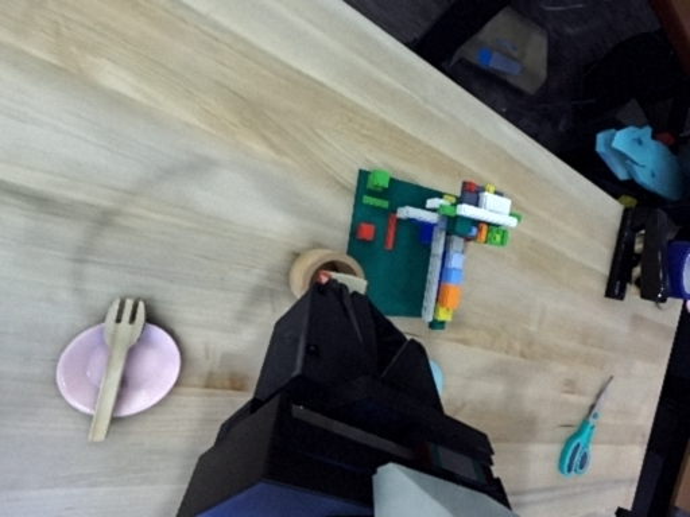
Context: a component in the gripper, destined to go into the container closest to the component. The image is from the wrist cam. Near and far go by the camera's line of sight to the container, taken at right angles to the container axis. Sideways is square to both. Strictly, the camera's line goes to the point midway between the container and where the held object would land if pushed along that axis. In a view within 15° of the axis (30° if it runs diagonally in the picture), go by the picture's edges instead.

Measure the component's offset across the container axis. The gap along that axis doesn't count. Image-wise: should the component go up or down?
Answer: Up

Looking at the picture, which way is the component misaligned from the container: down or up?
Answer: Down

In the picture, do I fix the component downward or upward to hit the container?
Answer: Fix it upward in the picture.
